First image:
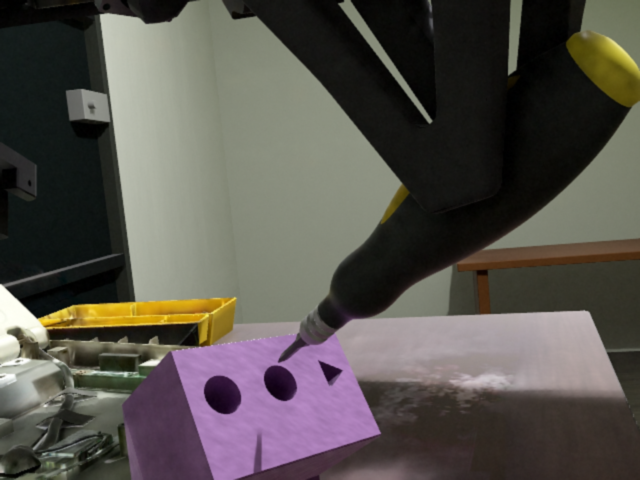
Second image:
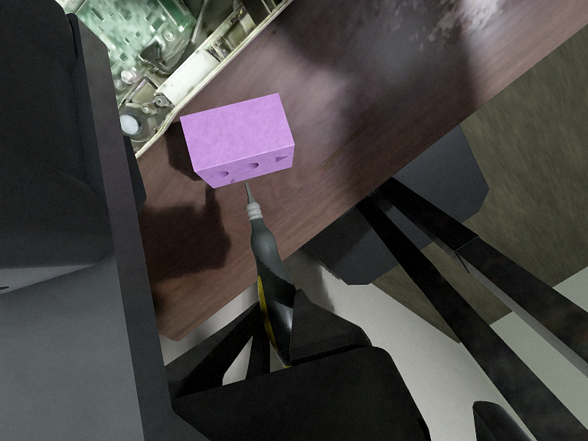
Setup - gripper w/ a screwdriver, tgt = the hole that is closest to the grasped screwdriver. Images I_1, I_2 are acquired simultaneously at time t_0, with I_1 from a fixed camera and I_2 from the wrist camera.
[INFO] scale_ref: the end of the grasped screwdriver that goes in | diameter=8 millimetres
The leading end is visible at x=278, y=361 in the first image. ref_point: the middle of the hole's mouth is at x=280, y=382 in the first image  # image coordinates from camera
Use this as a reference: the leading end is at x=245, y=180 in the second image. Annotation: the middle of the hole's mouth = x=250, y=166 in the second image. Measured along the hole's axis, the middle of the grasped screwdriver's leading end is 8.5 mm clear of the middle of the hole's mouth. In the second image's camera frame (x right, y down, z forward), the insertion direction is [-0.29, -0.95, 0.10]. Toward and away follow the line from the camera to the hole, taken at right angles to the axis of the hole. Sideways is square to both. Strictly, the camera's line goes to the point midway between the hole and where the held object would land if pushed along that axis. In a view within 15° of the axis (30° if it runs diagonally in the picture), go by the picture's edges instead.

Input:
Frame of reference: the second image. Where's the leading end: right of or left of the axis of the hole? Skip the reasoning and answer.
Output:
left

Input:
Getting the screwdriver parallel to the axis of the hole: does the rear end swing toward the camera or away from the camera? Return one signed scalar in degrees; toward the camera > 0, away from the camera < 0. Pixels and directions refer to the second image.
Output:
0

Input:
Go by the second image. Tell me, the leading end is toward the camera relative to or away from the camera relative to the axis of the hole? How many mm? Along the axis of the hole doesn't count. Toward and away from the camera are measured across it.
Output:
toward, 2.6 mm

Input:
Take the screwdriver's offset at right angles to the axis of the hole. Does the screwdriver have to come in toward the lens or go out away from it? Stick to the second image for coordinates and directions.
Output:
out

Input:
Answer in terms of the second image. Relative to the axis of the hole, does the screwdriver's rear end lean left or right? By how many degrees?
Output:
0 degrees
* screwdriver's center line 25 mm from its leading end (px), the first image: x=331, y=314
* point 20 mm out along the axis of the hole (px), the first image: x=320, y=348
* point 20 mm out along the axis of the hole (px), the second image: x=259, y=197
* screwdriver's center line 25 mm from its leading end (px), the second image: x=256, y=220
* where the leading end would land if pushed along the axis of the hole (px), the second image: x=241, y=167
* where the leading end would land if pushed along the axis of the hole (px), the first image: x=262, y=376

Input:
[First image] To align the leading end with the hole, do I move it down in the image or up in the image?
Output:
down
